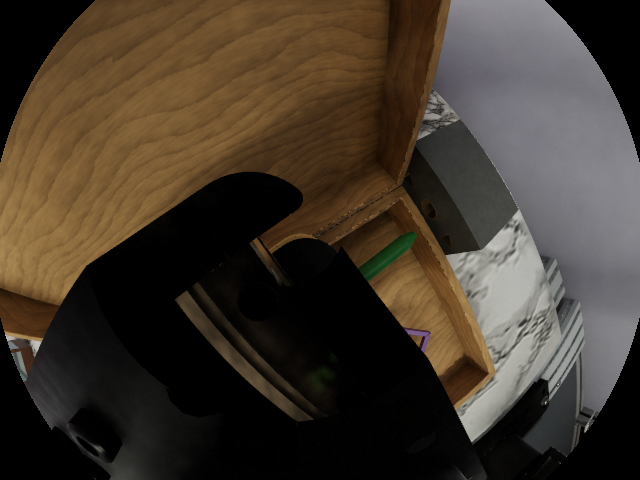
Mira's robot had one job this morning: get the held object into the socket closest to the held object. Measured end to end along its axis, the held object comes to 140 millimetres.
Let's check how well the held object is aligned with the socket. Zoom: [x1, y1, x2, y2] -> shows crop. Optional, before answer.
[350, 160, 470, 280]
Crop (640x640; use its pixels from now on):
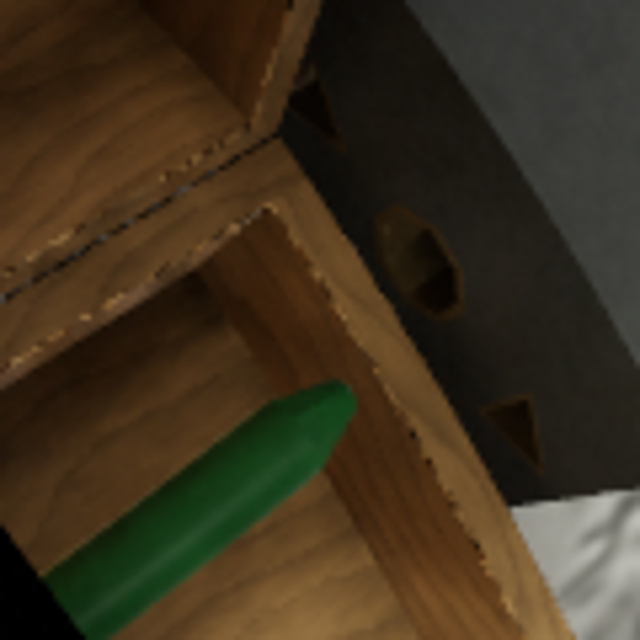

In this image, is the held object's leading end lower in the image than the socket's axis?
yes

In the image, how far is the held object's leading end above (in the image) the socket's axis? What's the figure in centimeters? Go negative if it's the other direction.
-0.63

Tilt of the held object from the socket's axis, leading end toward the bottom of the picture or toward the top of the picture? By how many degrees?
3 degrees up

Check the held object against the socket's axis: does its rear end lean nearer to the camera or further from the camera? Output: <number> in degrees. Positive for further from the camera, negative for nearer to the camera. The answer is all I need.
1

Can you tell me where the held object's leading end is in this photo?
(344,393)

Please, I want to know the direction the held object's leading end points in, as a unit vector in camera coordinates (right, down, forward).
[0.81, -0.57, 0.09]

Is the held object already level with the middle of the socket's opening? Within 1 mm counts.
no

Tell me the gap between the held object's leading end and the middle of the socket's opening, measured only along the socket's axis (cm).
1.55

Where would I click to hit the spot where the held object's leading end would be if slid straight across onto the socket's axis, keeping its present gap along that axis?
(314,338)

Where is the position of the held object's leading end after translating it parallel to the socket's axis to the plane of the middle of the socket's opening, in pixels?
(446,317)
